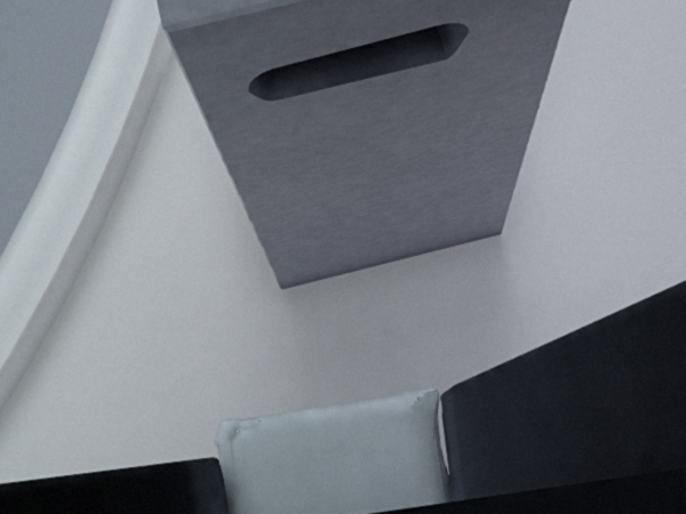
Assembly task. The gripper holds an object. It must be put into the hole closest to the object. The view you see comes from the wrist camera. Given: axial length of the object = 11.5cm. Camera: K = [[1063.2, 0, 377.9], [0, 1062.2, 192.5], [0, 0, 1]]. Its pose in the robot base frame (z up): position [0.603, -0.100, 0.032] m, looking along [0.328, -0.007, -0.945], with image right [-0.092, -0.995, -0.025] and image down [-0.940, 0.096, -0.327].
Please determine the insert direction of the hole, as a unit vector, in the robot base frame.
[0.99, 0.16, 0.00]
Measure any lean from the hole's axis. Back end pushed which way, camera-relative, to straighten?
Away from the camera.
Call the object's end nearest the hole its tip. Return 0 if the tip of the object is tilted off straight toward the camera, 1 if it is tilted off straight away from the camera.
1
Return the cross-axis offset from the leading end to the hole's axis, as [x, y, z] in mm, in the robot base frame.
[1.9, -11.7, 2.7]
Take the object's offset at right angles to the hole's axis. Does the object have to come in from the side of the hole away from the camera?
Yes
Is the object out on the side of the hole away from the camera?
Yes
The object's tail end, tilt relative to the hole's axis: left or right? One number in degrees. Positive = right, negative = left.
-6
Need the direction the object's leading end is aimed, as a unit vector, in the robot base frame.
[1.00, 0.04, -0.07]
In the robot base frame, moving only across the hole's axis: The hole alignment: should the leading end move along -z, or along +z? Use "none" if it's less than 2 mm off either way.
+z
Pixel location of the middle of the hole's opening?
x=358, y=63
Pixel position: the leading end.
x=325, y=401
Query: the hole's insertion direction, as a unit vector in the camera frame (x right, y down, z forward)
[-0.25, -0.91, 0.32]
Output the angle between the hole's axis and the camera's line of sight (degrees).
64
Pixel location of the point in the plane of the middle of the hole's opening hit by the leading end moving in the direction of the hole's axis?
x=254, y=99
